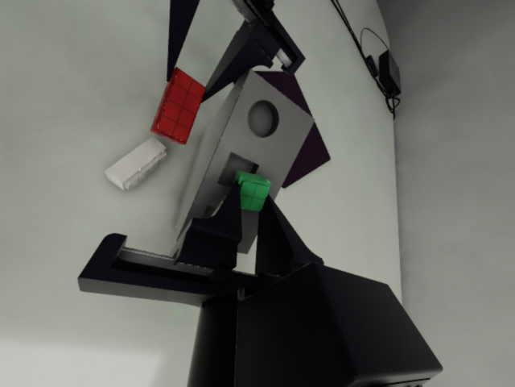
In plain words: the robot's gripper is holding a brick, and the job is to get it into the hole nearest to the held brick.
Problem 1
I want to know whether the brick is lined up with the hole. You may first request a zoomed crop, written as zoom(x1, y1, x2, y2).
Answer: zoom(200, 130, 310, 240)
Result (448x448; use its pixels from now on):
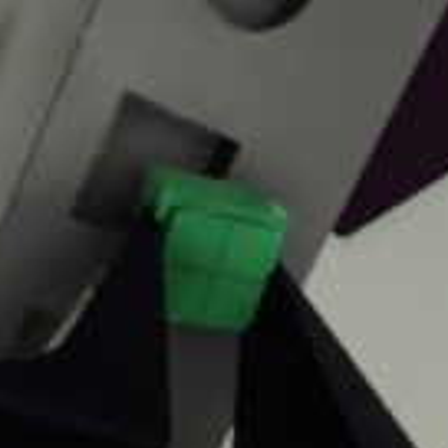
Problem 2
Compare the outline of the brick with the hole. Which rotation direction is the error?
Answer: Counterclockwise
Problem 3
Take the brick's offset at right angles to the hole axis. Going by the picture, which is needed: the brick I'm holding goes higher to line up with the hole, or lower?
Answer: higher
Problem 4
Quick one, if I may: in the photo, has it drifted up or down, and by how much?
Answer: Down, 15 mm
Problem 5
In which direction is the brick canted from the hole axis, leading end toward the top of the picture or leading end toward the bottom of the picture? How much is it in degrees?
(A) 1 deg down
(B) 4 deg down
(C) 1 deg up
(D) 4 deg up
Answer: D
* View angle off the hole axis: 21 deg
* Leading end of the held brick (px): (192, 234)
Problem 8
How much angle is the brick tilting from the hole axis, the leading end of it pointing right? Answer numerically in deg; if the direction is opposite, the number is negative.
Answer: 8
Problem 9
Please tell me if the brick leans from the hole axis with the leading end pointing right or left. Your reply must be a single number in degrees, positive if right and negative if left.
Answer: 8
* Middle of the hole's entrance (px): (157, 179)
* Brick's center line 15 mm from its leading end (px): (205, 258)
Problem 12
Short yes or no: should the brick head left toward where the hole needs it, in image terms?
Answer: Yes
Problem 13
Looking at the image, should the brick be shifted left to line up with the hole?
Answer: Yes
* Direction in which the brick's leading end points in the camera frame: [-0.25, -0.40, 0.88]
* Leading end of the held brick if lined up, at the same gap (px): (161, 182)
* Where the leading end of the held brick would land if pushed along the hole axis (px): (187, 230)
